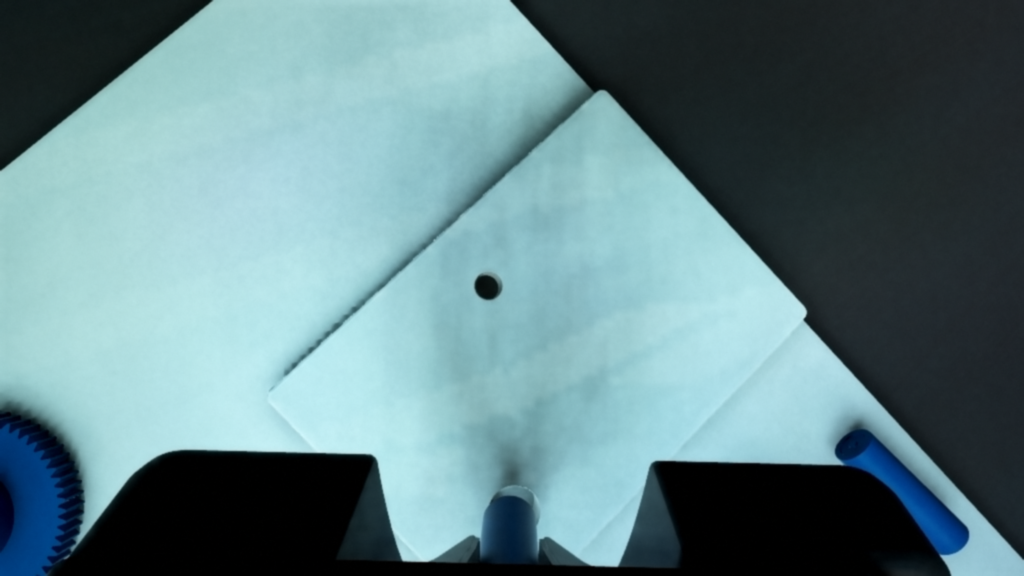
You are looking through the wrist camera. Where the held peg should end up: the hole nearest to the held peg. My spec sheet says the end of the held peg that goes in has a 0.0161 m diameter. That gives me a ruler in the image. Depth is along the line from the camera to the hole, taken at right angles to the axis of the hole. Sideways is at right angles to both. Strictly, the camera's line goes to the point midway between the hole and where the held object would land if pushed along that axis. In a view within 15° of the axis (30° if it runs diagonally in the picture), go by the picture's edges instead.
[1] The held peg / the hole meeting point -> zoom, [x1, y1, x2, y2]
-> [440, 450, 560, 570]
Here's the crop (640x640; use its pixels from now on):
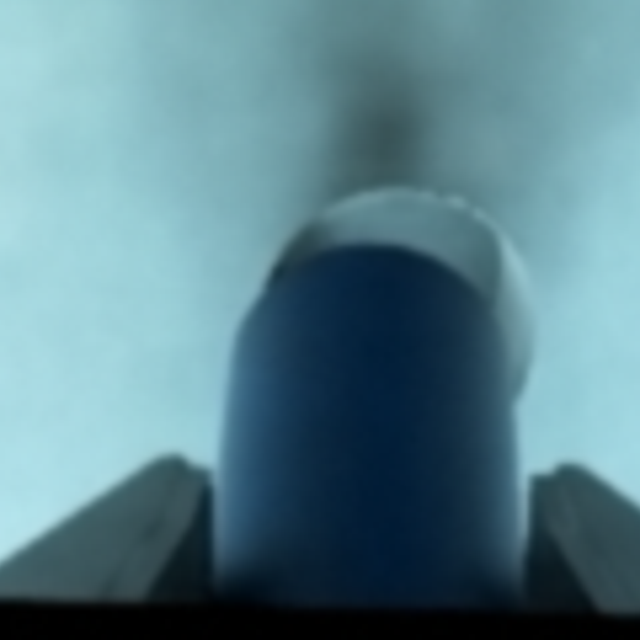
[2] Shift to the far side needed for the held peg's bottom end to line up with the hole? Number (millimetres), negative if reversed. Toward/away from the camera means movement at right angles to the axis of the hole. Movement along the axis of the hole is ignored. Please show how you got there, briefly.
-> Leading end at [370, 379], hole at [396, 332]
Gap along the axis ≈ 11.1 mm
Pushed straight in, it lands at [350, 320]
Its miss has a component of 28.2 px to the near side
Scale that way ≈ 16.77 px/mm
Offset = 28.2 / 16.77 = 1.7 mm
Final answer: +1.7
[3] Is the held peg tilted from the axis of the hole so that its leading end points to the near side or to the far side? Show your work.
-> Leading end at [370, 379]
20 mm back along its center line: [367, 544]
If it were straight, that would be at [412, 504]
The difference has a component of 21.2 px to the far side
At about 19.91 px/mm, that's 21.2 / 19.91 = 1.1 mm
Its tail end leans asin(1.1 / 20) = 3° that way, so its leading end points to the near side
Final answer: Near side
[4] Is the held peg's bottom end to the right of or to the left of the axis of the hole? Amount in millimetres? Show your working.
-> Leading end at [370, 379], hole at [396, 332]
Gap along the axis ≈ 11.1 mm
Pushed straight in, it lands at [350, 320]
Its miss has a component of 39.3 px left
Scale that way ≈ 16.83 px/mm
Offset = 39.3 / 16.83 = 2.3 mm
Final answer: Left, 2.3 mm
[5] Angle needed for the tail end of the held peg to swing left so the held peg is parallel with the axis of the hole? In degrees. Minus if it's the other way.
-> -8
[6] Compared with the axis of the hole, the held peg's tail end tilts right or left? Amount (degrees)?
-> Left, 8 deg
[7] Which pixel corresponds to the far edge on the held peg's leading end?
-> [419, 510]
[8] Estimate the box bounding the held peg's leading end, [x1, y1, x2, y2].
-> [228, 239, 512, 518]
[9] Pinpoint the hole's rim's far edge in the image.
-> [444, 465]
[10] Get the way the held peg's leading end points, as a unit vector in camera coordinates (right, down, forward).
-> [0.00, -0.04, 1.00]
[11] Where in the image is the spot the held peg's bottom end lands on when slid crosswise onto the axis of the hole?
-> [418, 391]
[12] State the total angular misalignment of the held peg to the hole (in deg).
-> 9 deg
